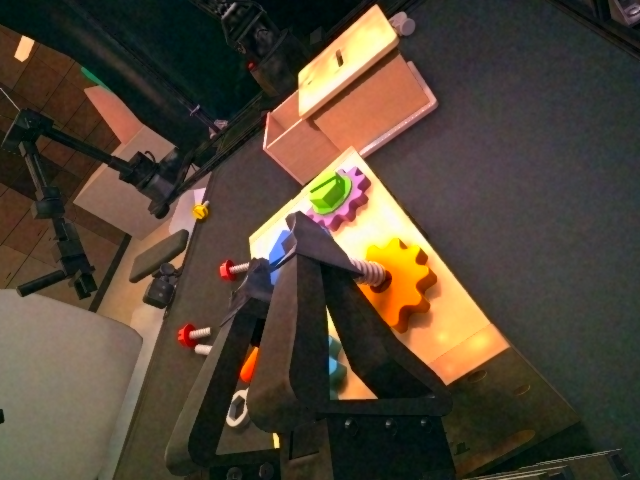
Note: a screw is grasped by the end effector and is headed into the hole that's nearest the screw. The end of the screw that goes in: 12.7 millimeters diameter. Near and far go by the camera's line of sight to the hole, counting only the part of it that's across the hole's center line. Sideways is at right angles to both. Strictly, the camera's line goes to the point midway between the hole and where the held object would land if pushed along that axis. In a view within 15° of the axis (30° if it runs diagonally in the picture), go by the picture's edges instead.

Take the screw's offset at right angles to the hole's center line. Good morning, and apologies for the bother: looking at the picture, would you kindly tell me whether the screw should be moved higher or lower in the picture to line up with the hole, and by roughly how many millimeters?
Lower, by 2 mm
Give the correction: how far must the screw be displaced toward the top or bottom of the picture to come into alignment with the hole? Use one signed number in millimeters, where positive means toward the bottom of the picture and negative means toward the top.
+2 mm
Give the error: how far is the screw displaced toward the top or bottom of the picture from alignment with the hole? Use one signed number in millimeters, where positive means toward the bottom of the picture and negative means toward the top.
-2 mm
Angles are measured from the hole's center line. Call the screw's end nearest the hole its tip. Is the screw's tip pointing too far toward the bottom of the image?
No
